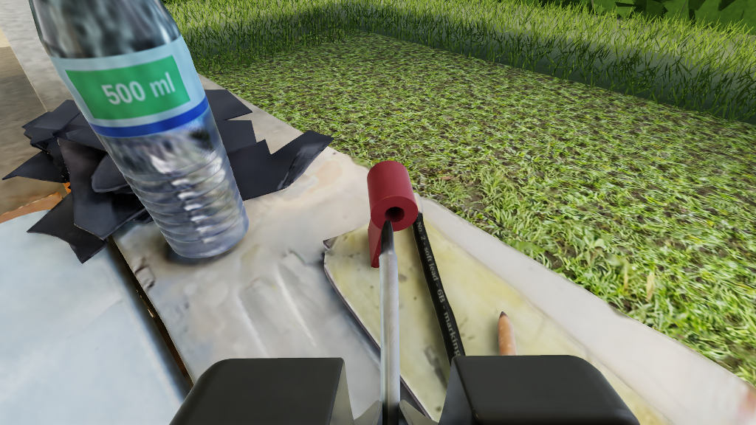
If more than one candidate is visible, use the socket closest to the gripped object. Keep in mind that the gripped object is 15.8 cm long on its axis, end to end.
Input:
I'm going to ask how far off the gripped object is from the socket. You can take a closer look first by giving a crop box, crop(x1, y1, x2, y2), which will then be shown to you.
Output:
crop(320, 180, 420, 280)
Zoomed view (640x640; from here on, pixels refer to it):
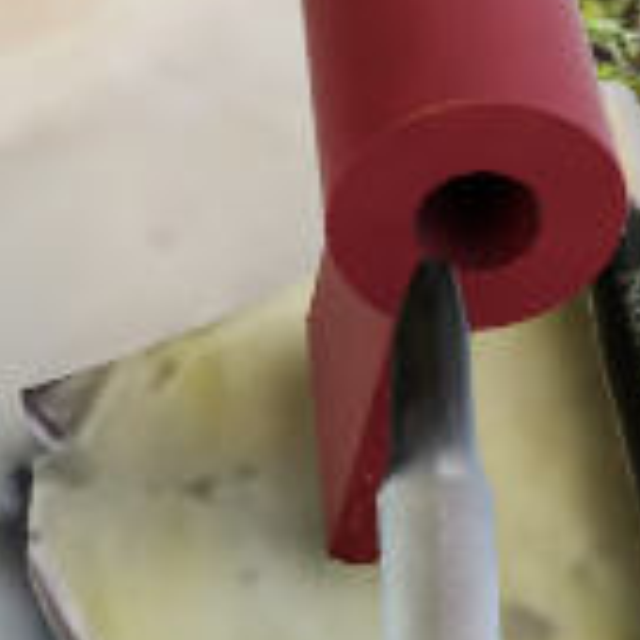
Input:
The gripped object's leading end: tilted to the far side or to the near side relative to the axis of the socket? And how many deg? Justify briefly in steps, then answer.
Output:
Leading end at (433, 265)
30 mm back along its center line: (436, 571)
If it were straight, that would be at (473, 515)
The difference has a component of 61.2 px to the far side
At about 7.91 px/mm, that's 61.2 / 7.91 = 7.7 mm
Its tail end leans asin(7.7 / 30) = 15° that way, so its leading end points to the near side
Answer: Near side, 15°
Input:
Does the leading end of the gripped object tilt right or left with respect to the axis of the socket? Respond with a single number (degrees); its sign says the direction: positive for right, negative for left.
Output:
+8
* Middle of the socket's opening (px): (477, 222)
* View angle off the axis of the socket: 42°
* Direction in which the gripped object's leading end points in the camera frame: [0.01, -0.84, 0.55]
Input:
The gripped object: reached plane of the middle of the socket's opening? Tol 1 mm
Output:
No
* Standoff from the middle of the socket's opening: 5.1 mm
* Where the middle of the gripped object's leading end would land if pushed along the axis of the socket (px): (428, 228)
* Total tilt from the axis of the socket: 17°
